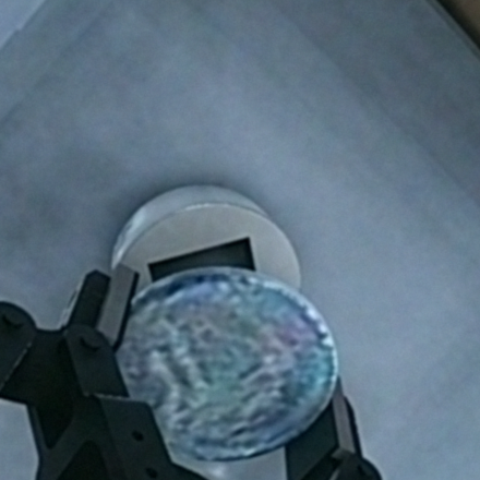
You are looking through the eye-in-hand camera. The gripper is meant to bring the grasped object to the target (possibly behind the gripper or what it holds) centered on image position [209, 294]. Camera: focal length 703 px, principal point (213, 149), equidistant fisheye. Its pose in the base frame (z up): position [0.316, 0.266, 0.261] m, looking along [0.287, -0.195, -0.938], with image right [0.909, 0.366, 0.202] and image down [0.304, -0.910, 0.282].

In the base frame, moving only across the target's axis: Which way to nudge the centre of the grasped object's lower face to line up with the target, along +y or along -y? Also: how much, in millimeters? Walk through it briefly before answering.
Move right ≈ 5.2 mm, along [0.76, 0.65, 0.00]
Move to the far side ≈ -6.7 mm, along [0.65, -0.76, 0.00]
y: 5.2 × 0.65 + -6.7 × -0.76 = 8.5 mm
Answer: 8.5 mm +y
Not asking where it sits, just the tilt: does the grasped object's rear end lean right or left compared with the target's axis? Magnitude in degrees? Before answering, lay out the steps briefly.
Leading end at (219, 367)
10 mm back along its center line: (219, 389)
If it were straight, that would be at (227, 388)
The difference has a component of 7.9 px left
At about 3.76 px/mm, that's 7.9 / 3.76 = 2.1 mm
Its rear end leans asin(2.1 / 10) = 12° that way, so its leading end points right
Answer: 12° left
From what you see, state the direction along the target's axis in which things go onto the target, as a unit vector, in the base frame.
[0.00, 0.00, -1.00]
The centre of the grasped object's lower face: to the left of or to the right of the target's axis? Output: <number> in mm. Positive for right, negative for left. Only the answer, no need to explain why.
-5.2
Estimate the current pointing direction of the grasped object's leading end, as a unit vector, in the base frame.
[0.19, 0.10, -0.98]
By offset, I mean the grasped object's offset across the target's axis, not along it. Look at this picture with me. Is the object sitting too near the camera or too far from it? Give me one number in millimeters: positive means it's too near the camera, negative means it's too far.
-6.7 mm
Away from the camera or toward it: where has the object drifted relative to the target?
Away from it
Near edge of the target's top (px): (176, 210)
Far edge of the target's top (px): (238, 368)
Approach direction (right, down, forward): [-0.20, -0.28, 0.94]
